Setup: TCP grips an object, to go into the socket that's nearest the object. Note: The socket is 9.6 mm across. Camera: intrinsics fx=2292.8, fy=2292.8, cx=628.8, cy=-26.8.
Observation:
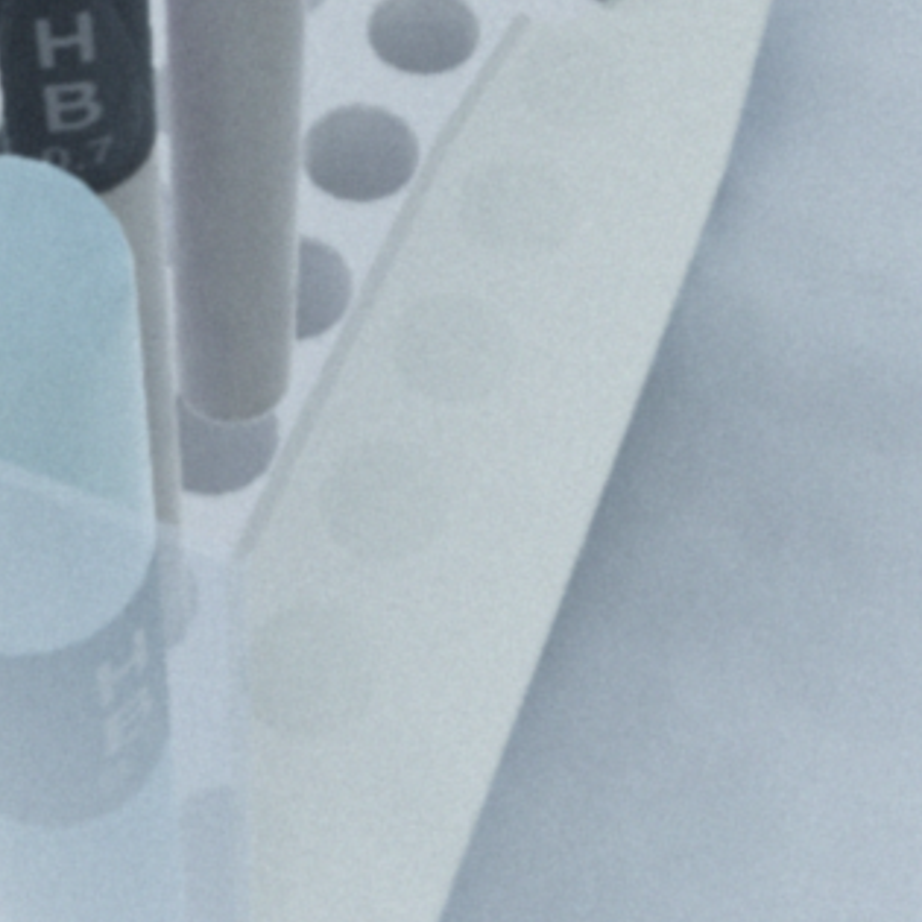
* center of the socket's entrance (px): (213, 435)
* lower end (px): (234, 383)
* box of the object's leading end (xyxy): [175, 336, 292, 431]
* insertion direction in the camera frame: [-0.12, 0.63, 0.77]
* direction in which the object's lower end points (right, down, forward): [-0.12, 0.71, 0.70]
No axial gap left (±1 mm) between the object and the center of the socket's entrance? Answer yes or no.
no
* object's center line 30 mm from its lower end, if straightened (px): (229, 149)
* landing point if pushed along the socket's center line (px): (234, 404)
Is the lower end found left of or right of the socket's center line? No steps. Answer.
right
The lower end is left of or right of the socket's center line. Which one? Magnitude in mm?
right, 2 mm
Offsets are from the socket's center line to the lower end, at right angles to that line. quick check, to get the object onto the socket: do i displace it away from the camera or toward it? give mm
toward the camera, 2 mm
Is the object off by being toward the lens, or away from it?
Away from the lens, 2 mm.
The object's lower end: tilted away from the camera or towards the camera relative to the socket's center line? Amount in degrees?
towards, 6 deg
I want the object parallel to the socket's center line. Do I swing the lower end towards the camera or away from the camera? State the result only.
away
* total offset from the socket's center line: 3 mm
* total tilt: 6 deg
